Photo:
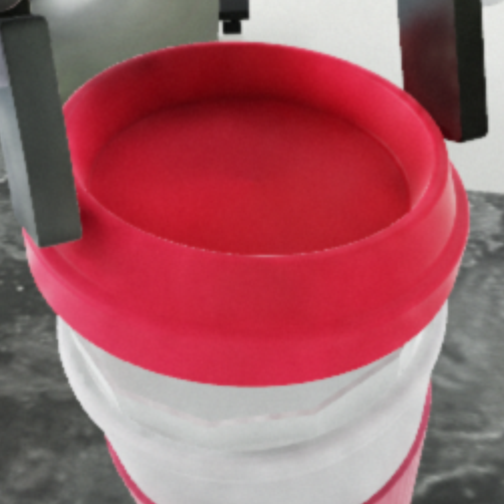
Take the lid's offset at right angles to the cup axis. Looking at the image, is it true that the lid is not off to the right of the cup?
No

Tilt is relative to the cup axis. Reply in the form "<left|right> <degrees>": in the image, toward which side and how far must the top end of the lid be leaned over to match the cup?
left 9

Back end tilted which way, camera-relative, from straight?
Away from the camera.
